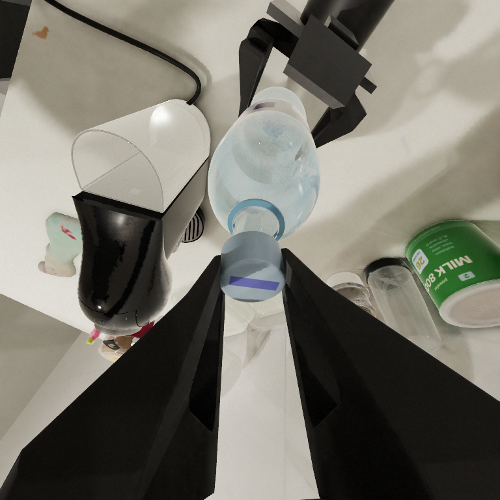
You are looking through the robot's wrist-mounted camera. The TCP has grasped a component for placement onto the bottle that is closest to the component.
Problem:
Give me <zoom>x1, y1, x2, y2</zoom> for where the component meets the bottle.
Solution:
<zoom>190, 210, 290, 310</zoom>
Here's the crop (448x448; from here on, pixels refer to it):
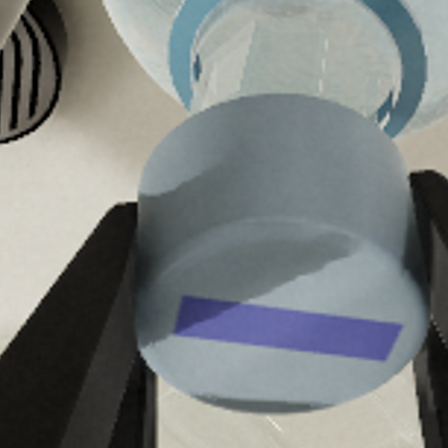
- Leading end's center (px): (274, 203)
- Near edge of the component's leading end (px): (294, 93)
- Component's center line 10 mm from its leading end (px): (279, 273)
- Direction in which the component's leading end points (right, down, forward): [-0.04, -0.66, 0.75]
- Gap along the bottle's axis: 0.008 m
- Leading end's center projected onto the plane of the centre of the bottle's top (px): (283, 155)
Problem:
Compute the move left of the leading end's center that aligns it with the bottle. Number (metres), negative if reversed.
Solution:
0.000
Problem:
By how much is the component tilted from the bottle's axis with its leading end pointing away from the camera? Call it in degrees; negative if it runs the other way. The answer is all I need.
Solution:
+2
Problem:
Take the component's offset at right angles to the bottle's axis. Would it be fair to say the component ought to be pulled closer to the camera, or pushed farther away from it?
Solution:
pushed
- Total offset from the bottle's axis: 0.002 m
